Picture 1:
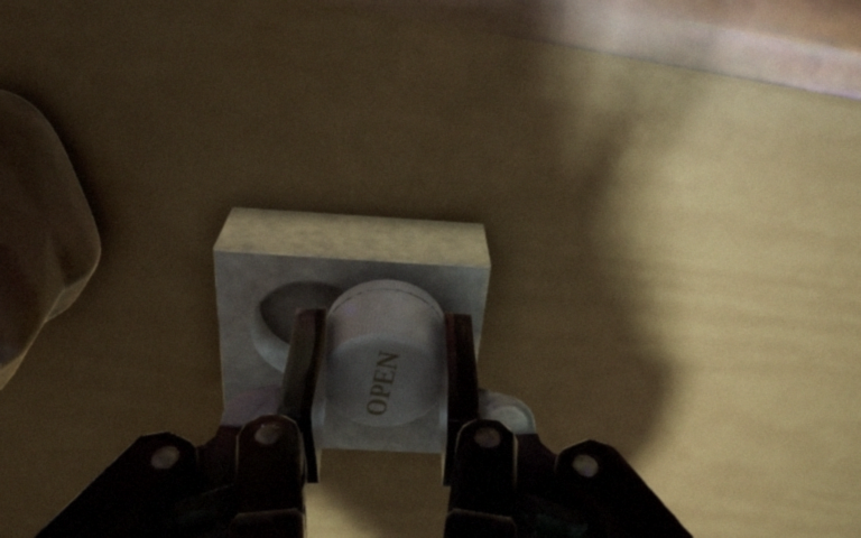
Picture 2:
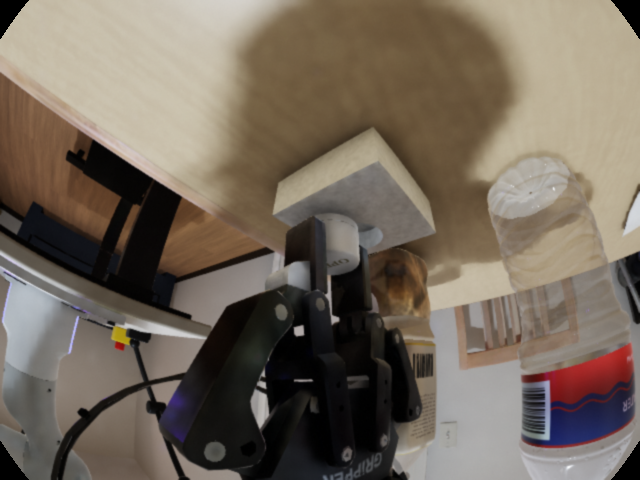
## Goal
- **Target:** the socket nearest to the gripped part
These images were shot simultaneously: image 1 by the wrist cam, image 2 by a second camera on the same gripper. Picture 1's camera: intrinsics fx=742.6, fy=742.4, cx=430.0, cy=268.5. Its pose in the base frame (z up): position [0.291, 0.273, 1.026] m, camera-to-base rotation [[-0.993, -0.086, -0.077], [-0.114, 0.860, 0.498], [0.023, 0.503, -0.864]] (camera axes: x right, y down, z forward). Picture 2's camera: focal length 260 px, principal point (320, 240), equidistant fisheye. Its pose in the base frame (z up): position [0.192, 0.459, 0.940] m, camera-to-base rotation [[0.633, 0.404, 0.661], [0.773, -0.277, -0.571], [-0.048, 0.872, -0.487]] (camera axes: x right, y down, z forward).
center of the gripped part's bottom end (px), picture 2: (329, 230)
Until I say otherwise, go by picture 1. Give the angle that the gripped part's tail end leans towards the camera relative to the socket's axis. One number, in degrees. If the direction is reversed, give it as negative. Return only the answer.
-4
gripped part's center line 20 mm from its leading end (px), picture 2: (330, 262)
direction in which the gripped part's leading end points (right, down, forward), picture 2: [0.00, -0.85, 0.52]
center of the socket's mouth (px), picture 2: (356, 237)
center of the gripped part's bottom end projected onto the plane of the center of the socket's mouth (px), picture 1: (386, 322)
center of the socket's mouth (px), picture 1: (311, 331)
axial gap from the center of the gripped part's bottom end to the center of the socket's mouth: 2.9 mm
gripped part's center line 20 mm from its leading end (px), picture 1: (382, 380)
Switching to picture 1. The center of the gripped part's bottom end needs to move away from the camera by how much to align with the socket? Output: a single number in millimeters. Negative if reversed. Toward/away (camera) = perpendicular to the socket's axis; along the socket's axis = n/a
+5.9
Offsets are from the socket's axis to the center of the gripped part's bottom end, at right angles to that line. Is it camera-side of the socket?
Yes.
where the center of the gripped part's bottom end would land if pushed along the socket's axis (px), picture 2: (329, 225)
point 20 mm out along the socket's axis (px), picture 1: (301, 379)
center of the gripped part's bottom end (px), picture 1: (386, 328)
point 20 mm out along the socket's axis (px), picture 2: (356, 268)
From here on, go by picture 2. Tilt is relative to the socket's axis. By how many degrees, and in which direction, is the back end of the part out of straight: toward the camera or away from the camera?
2°, toward the camera
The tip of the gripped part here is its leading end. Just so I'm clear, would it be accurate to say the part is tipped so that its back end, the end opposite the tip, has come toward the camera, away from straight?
Yes
